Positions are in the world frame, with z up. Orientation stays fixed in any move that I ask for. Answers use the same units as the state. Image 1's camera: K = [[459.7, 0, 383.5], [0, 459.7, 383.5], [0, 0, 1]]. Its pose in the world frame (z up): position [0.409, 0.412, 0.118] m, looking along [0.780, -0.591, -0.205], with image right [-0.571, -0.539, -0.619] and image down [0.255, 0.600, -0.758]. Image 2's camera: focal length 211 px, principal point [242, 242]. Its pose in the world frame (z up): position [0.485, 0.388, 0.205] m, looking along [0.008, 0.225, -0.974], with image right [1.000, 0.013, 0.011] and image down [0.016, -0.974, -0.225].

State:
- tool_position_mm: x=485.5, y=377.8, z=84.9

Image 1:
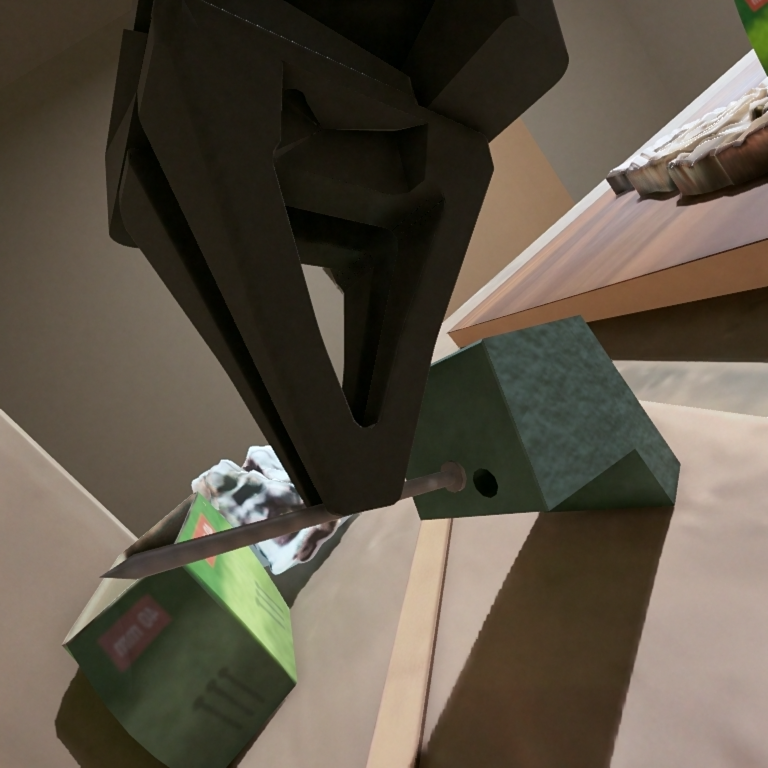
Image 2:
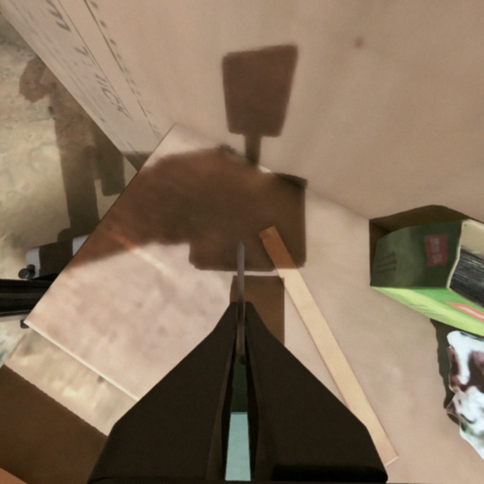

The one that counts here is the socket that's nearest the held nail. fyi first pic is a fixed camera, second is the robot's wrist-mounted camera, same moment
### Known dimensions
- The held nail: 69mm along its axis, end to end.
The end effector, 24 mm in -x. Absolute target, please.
x=461.5, y=377.8, z=84.9
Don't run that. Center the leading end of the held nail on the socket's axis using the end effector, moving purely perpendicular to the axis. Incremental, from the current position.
x=2.9, y=2.4, z=-5.1
